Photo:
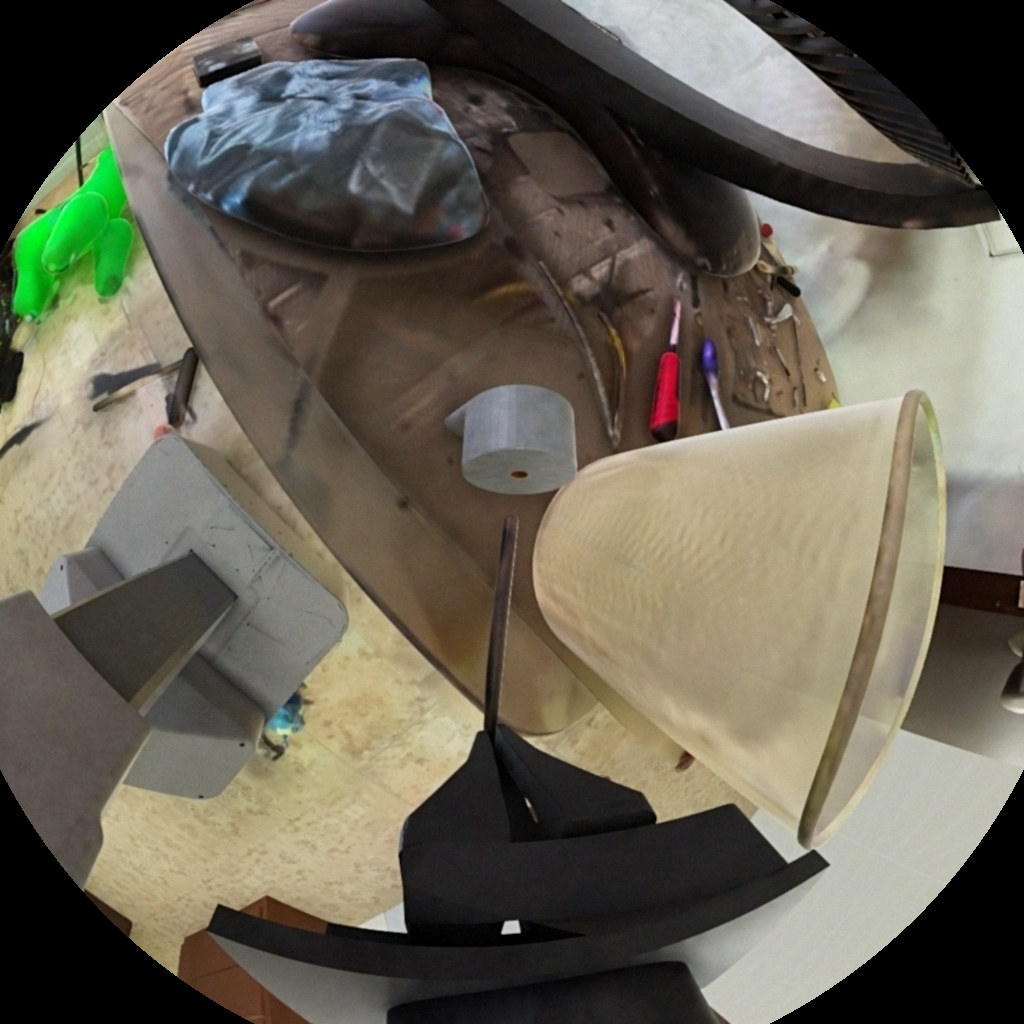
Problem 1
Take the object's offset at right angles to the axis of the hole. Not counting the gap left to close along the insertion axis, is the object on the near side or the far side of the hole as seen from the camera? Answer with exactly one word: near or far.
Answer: near
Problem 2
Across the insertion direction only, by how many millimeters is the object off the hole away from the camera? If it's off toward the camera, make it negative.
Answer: -2 mm
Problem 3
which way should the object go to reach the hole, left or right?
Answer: right
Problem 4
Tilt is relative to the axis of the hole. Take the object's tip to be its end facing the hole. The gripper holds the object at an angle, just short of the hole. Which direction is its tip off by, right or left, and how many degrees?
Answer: Right, 5 degrees
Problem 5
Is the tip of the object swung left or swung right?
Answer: It's swung right.
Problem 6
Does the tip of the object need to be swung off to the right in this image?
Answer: No.
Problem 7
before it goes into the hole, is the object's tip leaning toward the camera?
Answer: yes
